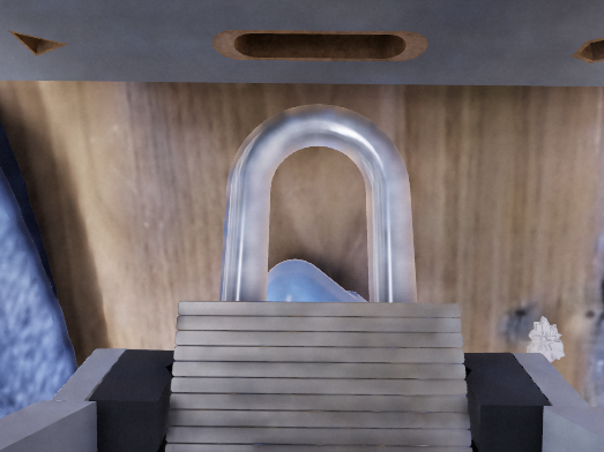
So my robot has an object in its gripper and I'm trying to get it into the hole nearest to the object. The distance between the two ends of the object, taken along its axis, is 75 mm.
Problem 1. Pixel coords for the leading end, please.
(318, 105)
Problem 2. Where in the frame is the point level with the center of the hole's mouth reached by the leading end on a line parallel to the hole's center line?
(318, 39)
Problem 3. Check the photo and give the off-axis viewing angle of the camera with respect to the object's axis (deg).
67°
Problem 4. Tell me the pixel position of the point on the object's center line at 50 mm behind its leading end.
(317, 394)
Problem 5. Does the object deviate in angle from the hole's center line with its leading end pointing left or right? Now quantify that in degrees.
0°
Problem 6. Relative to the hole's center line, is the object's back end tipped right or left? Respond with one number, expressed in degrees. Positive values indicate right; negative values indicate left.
0
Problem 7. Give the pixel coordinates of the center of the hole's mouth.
(319, 46)
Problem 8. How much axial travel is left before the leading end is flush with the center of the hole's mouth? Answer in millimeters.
14.4 mm
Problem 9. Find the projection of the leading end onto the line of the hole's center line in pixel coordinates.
(319, 111)
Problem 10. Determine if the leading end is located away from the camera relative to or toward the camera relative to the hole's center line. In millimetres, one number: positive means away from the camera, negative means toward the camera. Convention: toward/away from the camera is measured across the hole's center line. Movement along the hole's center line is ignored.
-2.9
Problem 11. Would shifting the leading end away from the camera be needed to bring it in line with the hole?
yes
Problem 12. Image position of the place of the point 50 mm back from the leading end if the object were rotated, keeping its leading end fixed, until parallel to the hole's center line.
(315, 394)
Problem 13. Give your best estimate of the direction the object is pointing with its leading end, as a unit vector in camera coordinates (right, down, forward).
[0.01, -0.94, 0.35]
